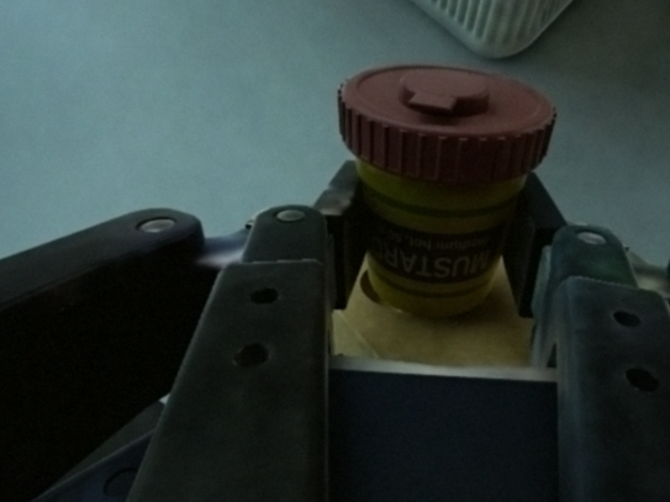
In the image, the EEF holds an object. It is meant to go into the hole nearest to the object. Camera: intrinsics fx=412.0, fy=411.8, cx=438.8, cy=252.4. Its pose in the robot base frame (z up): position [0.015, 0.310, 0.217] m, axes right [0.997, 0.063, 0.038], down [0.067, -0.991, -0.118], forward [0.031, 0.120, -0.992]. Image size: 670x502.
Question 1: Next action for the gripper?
Tilt the object's rear end 15 degrees away from the viewer, pivoting on its leading end. Shift the object 2.1 mm to the left and 6.4 mm away from the viewer. Then push it straight in.
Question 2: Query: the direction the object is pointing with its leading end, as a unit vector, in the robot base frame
[-0.02, -0.71, -0.71]
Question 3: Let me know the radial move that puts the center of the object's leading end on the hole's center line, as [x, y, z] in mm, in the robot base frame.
[-2.1, 3.3, -5.6]
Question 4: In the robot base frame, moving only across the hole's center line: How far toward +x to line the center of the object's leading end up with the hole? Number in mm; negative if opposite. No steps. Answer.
-2.1
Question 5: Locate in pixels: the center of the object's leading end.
x=430, y=273
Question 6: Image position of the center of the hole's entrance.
x=423, y=281
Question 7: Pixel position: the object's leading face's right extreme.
x=491, y=278
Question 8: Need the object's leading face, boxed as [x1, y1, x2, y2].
[368, 236, 491, 319]
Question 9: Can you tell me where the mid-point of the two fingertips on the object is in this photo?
x=437, y=201
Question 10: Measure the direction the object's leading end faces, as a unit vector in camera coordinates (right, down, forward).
[-0.09, 0.78, 0.62]
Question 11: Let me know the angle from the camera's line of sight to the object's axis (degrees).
49 degrees
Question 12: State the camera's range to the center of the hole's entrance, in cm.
13.5 cm
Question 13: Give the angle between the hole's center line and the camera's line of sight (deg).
62 degrees
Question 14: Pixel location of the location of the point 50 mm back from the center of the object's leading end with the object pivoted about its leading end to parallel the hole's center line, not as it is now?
x=443, y=100
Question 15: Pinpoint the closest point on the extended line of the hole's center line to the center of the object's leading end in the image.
x=424, y=264
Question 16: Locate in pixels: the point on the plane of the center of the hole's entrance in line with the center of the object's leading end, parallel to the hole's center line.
x=429, y=291
